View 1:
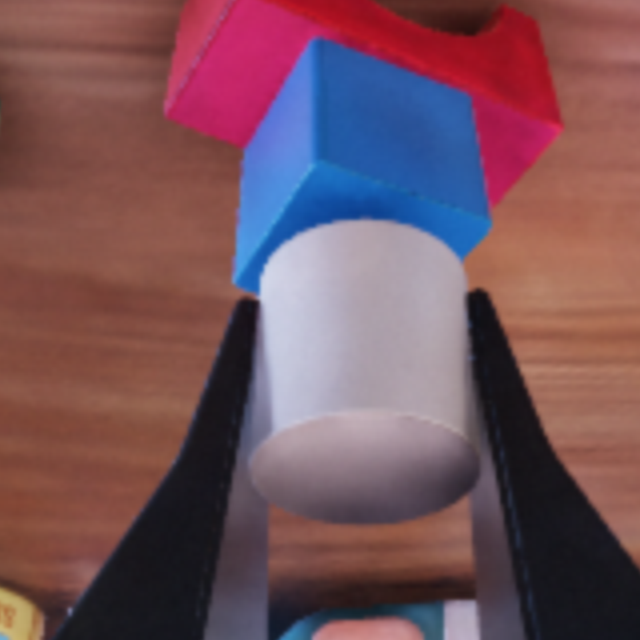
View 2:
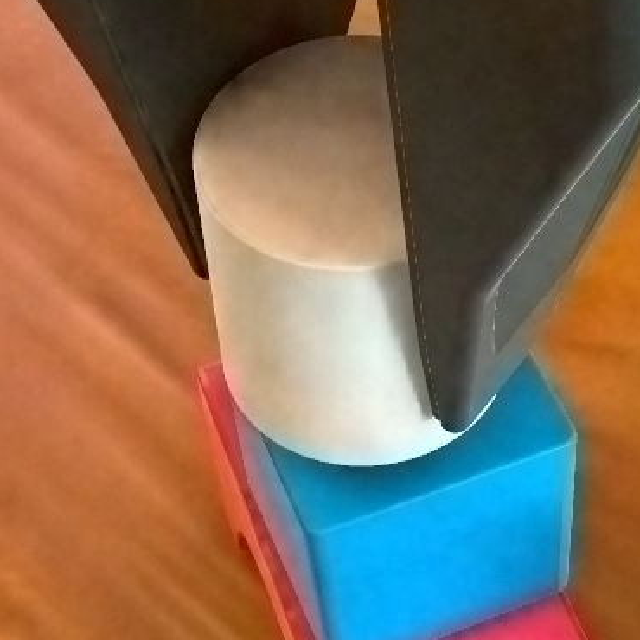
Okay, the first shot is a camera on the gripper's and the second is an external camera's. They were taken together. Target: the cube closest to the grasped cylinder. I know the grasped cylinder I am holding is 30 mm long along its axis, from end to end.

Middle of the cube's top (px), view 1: [360, 256]
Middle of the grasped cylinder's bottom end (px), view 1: [363, 287]
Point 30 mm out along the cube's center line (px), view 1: [364, 430]
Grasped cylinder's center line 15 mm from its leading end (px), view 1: [364, 376]
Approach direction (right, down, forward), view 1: [0.02, -0.63, 0.77]
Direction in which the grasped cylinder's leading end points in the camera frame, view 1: [0.03, -0.64, 0.77]
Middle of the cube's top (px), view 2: [391, 380]
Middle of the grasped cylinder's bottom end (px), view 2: [364, 348]
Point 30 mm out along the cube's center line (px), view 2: [377, 188]
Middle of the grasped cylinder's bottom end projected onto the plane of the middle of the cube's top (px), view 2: [369, 398]
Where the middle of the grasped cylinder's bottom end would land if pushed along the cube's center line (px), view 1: [362, 242]

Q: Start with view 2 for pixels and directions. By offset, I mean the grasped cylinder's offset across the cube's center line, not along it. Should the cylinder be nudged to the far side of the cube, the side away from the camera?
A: Yes

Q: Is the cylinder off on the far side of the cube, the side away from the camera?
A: No

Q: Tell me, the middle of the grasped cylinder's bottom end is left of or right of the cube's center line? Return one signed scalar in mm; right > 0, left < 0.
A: -2.4

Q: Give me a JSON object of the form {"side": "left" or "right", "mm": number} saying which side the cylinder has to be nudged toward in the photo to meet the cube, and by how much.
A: {"side": "right", "mm": 2.4}
